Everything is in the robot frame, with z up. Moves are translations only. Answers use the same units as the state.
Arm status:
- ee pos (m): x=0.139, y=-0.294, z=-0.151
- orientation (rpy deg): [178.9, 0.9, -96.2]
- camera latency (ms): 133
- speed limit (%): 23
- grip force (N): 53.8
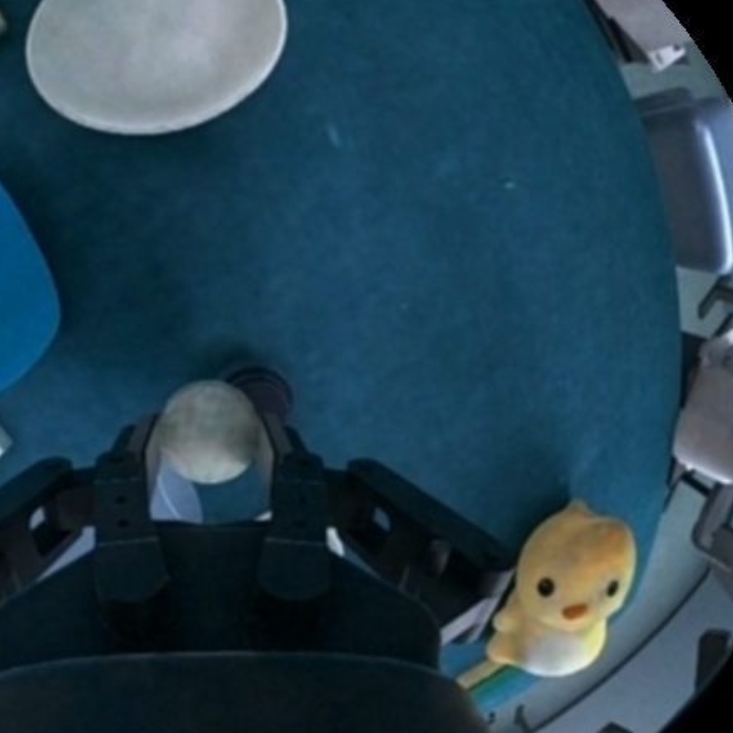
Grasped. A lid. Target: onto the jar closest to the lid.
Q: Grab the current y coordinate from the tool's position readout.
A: -0.294 m
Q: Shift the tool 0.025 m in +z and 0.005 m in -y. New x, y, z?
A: x=0.139, y=-0.299, z=-0.126
